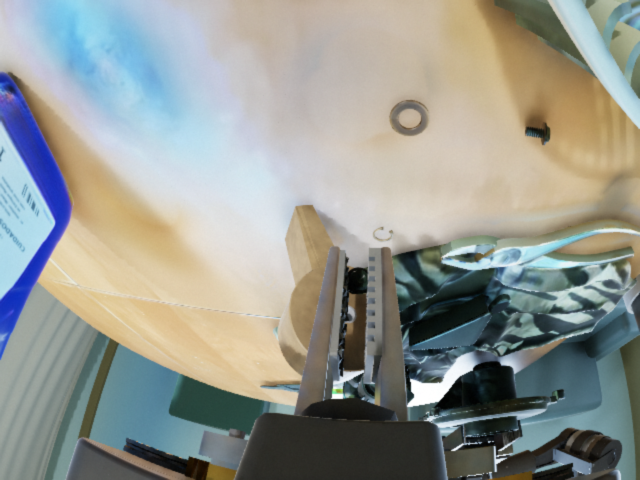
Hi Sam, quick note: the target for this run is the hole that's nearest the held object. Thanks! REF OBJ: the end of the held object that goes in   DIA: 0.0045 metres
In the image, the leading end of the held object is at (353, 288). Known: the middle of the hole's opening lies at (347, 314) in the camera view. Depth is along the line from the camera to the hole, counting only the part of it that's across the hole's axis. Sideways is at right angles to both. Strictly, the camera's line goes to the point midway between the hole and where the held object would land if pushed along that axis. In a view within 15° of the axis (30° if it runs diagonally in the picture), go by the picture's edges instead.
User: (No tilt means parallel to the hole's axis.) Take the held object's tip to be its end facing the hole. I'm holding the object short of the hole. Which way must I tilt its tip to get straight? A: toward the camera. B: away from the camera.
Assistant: A
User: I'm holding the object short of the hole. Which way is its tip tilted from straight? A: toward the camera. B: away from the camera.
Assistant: B
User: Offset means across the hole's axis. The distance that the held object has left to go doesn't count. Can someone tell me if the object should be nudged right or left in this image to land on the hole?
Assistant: It should be nudged right.
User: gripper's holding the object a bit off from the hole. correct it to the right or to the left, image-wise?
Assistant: to the right
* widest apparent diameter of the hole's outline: 16 px
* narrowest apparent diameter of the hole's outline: 14 px
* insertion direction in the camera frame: [-0.27, 0.58, 0.77]
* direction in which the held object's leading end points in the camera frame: [-0.14, 0.46, 0.87]
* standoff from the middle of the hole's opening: 16.9 mm
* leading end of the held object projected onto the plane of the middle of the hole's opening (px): (338, 306)
